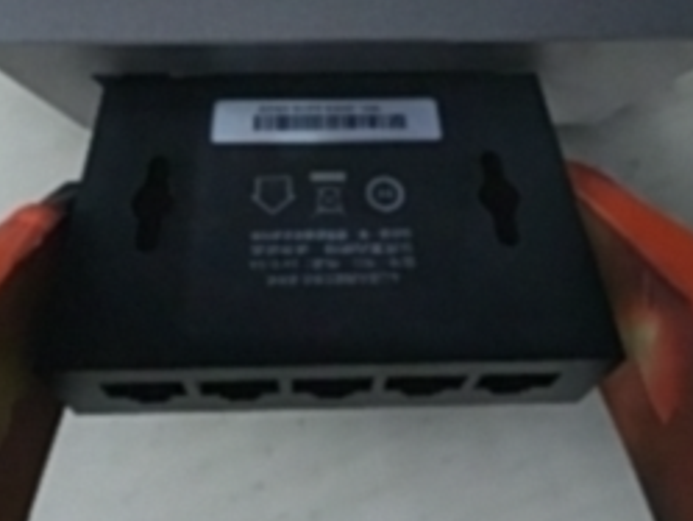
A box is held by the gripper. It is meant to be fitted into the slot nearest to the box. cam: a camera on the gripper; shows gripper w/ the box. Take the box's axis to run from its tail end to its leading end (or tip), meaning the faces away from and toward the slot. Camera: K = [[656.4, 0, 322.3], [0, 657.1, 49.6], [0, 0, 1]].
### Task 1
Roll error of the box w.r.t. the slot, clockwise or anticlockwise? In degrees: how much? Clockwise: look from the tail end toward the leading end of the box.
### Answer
1 deg anticlockwise

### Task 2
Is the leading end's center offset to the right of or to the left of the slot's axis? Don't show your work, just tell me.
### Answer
right

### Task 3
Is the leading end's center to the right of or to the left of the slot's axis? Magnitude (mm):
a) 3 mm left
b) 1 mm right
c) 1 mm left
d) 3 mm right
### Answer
d

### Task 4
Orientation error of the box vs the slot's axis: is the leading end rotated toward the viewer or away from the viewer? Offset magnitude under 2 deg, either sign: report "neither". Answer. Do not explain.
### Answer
away

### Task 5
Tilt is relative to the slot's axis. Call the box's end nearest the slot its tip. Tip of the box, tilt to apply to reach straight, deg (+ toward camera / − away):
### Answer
23°
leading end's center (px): (322, 111)
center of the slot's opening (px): (308, 88)
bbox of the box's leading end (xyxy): [106, 73, 536, 145]
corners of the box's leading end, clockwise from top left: (106, 76), (536, 73), (509, 140), (130, 145)
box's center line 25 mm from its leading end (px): (326, 224)
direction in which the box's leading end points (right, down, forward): [-0.03, -0.74, 0.67]
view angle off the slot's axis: 75 deg
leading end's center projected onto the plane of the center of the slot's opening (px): (322, 88)
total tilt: 23 deg
